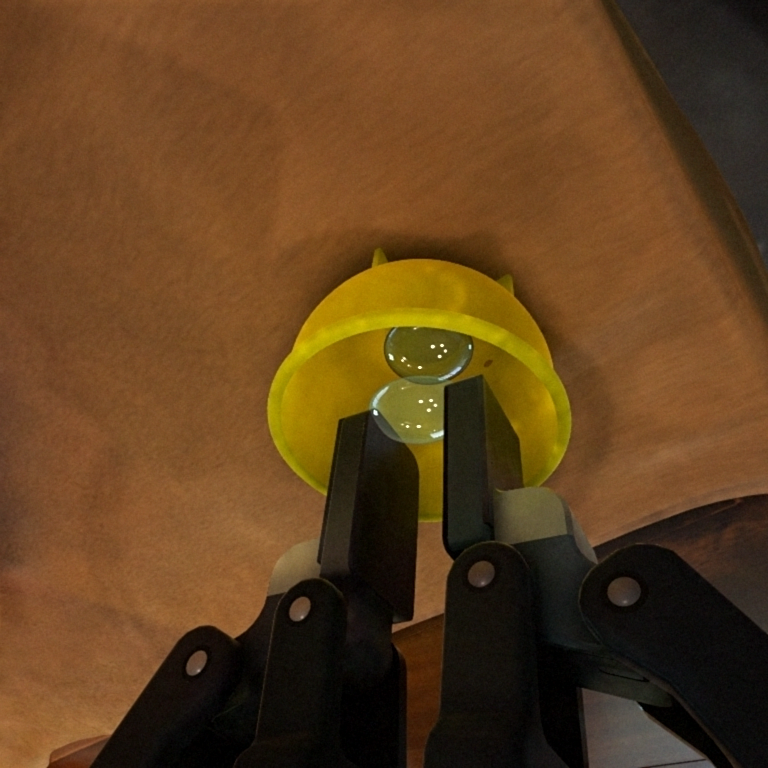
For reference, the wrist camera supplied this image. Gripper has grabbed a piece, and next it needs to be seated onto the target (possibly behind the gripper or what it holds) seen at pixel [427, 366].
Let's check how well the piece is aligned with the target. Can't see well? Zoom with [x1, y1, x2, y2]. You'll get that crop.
[330, 260, 510, 440]
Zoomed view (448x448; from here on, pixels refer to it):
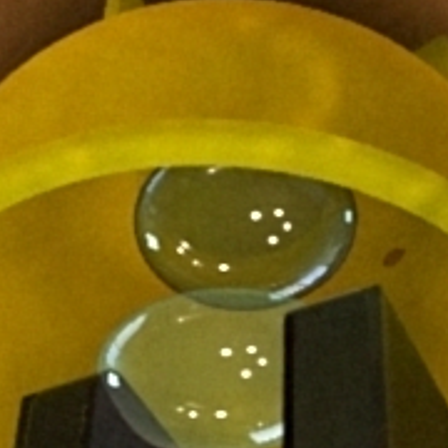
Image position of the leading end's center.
(222, 345)
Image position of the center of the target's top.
(241, 265)
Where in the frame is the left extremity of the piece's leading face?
(99, 346)
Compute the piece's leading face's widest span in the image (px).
245
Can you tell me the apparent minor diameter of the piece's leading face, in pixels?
134
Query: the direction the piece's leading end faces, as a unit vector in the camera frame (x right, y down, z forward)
[-0.01, -0.82, 0.58]
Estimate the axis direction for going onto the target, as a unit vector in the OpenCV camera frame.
[0.09, -0.69, 0.72]
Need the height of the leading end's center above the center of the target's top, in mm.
14.5
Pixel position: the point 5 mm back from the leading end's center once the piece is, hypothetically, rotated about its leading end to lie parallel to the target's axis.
(219, 389)
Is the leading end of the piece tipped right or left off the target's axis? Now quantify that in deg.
5° left
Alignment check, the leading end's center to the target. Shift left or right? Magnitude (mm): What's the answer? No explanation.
1.2 mm right
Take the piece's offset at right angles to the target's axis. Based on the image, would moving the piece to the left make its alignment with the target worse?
Yes
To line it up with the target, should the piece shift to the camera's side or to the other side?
the other side
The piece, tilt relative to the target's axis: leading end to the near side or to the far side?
Near side
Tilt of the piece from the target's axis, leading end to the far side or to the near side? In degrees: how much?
11° to the near side
